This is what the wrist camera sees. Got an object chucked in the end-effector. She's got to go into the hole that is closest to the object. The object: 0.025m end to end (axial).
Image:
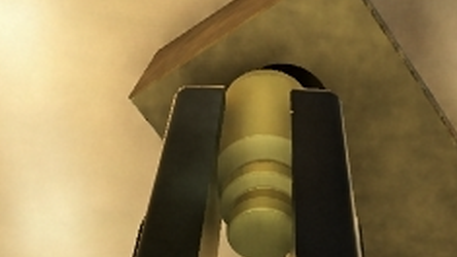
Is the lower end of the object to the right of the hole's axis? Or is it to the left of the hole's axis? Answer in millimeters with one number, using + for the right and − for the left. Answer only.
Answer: -3
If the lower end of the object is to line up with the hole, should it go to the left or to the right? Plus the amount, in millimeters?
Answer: right, 3 mm
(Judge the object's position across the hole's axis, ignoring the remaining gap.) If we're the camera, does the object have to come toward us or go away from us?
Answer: away from us
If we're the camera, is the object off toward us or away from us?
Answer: toward us
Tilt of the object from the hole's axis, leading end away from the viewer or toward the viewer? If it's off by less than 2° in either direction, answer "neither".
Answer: toward
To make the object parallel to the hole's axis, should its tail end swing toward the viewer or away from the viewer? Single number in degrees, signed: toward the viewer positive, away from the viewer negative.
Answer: 10
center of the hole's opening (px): (282, 110)
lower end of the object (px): (266, 104)
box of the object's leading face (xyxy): [222, 66, 310, 140]
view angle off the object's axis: 35°
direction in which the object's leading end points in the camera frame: [-0.01, -0.45, 0.89]
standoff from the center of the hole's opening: 3 mm
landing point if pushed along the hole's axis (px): (267, 96)
